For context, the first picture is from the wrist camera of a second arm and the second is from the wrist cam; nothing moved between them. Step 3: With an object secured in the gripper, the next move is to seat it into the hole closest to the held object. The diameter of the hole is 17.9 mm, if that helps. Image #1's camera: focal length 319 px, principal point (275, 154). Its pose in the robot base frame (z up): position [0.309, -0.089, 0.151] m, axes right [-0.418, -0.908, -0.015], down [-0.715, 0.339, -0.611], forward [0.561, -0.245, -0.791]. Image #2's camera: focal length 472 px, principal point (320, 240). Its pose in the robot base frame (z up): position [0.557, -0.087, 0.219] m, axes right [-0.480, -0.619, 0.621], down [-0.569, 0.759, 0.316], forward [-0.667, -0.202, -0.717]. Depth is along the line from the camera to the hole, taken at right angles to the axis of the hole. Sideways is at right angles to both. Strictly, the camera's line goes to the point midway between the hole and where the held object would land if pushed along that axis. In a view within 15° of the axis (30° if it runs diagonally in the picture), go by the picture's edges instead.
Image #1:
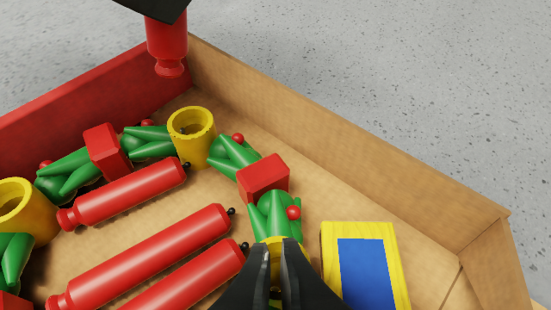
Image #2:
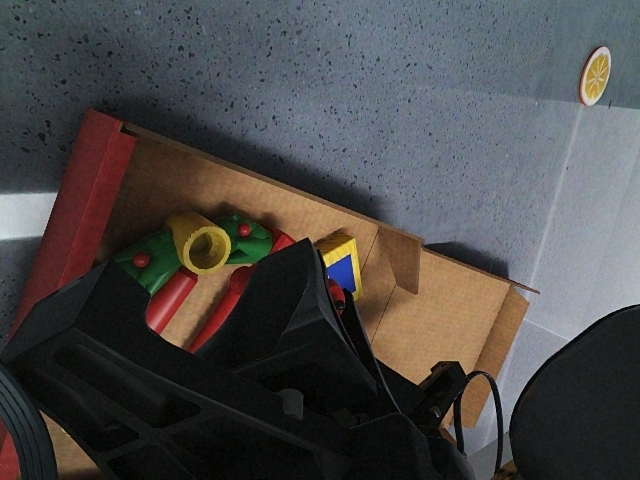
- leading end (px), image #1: (170, 72)
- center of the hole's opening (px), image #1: (190, 121)
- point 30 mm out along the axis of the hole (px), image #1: (174, 74)
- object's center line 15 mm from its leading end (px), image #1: (167, 38)
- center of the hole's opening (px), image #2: (208, 250)
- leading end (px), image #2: (241, 280)
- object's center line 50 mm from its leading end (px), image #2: (326, 301)
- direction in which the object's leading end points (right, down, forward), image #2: [-0.70, -0.09, 0.71]
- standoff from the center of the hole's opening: 32.2 mm
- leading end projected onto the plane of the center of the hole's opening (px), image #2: (206, 253)
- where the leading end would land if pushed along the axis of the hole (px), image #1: (187, 123)
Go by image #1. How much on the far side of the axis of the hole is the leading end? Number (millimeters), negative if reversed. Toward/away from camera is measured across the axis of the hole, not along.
-0.5
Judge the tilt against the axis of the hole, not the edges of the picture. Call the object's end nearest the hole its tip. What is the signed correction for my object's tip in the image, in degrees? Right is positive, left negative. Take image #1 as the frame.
12.7°
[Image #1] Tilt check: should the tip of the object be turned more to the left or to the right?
right
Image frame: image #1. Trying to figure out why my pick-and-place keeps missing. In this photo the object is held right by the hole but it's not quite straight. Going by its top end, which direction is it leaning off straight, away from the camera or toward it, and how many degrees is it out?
Away from the camera, 5.9°
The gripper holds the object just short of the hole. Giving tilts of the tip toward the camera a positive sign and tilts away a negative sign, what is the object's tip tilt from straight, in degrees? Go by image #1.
+5.9°
